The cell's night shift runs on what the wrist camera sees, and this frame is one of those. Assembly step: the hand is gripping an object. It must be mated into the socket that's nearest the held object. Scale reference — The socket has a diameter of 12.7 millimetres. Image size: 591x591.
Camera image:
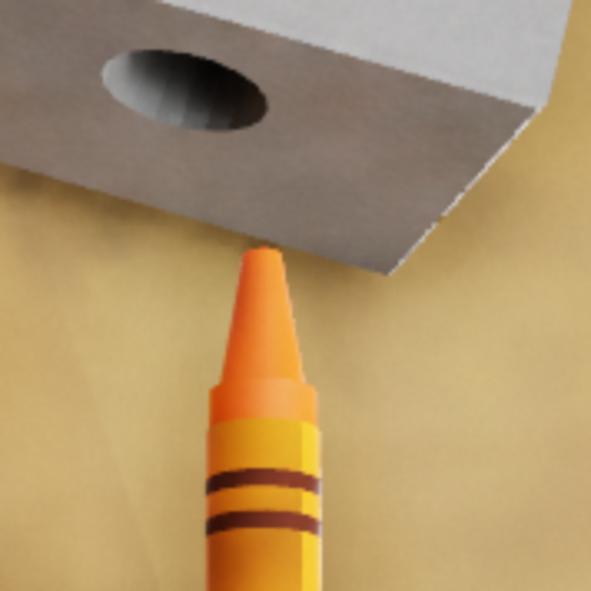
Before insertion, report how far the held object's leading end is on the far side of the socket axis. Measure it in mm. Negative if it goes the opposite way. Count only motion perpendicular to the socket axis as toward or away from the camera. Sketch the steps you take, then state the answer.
Leading end at [261, 249], socket at [184, 91]
Gap along the axis ≈ 11.5 mm
Pushed straight in, it lands at [299, 111]
Its miss has a component of 7.5 px nearer to the camera
Scale that way ≈ 5.82 px/mm
Offset = 7.5 / 5.82 = 1.3 mm
Final answer: -1.3
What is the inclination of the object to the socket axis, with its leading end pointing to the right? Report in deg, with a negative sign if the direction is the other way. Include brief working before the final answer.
Leading end at [261, 249]
20 mm back along its center line: [262, 513]
If it were straight, that would be at [193, 500]
The difference has a component of 70.3 px to the right
At about 14.36 px/mm, that's 70.3 / 14.36 = 4.9 mm
Its tail end leans asin(4.9 / 20) = 14° that way, so its leading end points to the left
Final answer: -14
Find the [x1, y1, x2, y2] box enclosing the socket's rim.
[101, 50, 268, 131]
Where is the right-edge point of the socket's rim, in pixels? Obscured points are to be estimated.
[267, 111]
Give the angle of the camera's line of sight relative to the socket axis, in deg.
64 degrees
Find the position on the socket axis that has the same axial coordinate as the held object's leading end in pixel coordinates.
[145, 227]
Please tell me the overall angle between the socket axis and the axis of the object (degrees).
14 degrees
